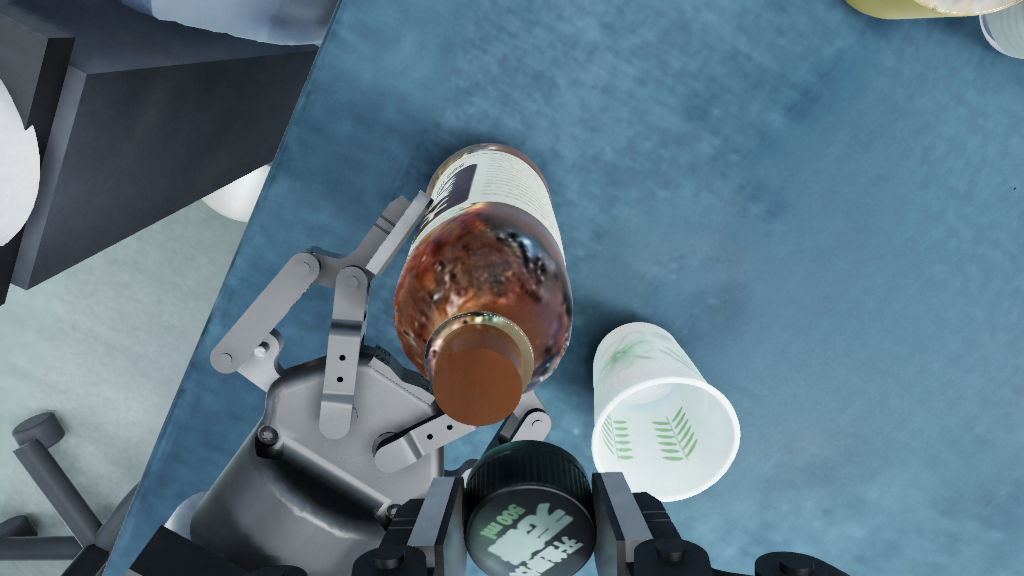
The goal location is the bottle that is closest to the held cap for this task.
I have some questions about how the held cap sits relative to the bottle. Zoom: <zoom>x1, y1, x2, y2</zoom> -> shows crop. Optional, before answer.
<zoom>380, 296, 660, 576</zoom>
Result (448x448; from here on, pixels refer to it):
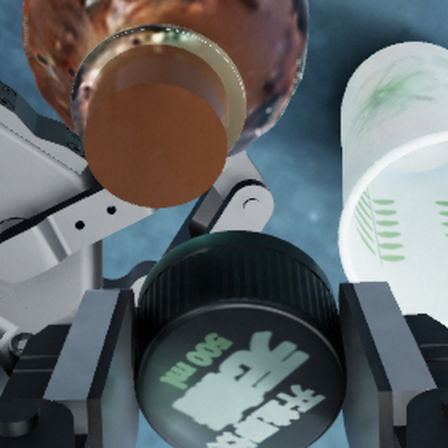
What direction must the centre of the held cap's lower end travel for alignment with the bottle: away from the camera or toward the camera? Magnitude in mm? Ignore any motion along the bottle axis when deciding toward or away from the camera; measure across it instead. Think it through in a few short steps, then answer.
Leading end at (236, 313), bottle at (155, 147)
Gap along the axis ≈ 26.8 mm
Pushed straight on, it lands at (235, 212)
Its miss has a component of 60.5 px away from the camera
Scale that way ≈ 4.86 px/mm
Offset = 60.5 / 4.86 = 12.4 mm
So: toward, 12.4 mm
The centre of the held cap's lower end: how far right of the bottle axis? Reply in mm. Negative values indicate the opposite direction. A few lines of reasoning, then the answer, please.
Leading end at (236, 313), bottle at (155, 147)
Gap along the axis ≈ 26.8 mm
Pushed straight on, it lands at (235, 212)
Its miss has a component of 84.3 px right
Scale that way ≈ 5.68 px/mm
Offset = 84.3 / 5.68 = 14.8 mm
So: +14.8
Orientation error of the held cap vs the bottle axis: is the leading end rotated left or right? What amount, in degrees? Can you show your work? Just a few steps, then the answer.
Leading end at (236, 313)
10 mm back along its center line: (237, 358)
If it were straight, that would be at (236, 359)
The difference has a component of 0.9 px right
At about 6.89 px/mm, that's 0.9 / 6.89 = 0.1 mm
Its rear end leans asin(0.1 / 10) = 1° that way, so its leading end points left
So: left, 1°
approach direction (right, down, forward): [0.02, -0.37, 0.93]
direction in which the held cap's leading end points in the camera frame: [0.01, -0.36, 0.93]
